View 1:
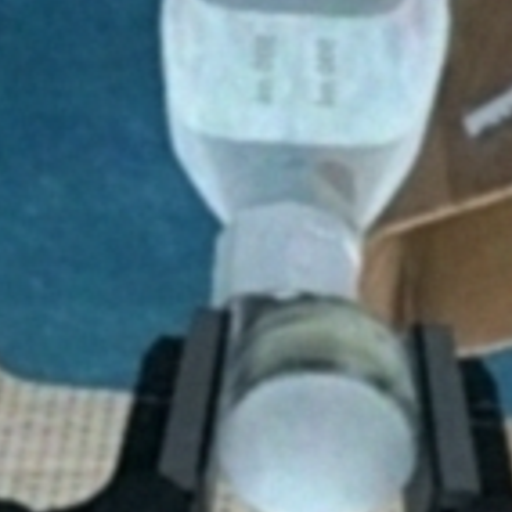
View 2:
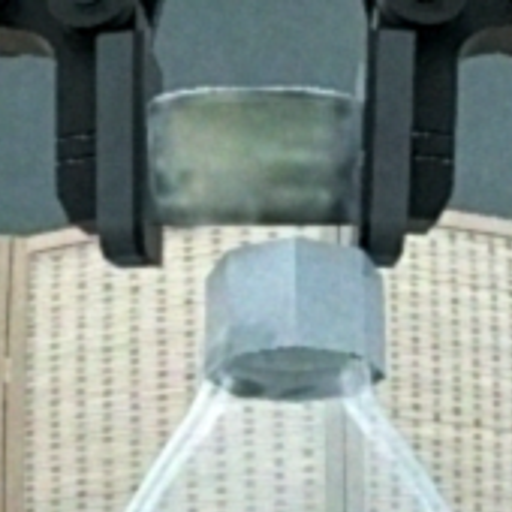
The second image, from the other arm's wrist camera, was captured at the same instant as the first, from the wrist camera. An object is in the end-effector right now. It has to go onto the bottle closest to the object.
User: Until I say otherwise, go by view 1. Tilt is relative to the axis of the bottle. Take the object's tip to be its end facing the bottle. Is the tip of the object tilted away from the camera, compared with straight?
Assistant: Yes
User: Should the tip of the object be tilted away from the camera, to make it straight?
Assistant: No
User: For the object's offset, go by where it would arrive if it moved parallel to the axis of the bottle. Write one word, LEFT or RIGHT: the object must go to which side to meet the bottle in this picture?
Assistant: LEFT
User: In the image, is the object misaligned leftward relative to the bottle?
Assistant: No
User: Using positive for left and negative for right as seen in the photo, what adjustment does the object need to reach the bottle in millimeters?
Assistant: +5.9 mm
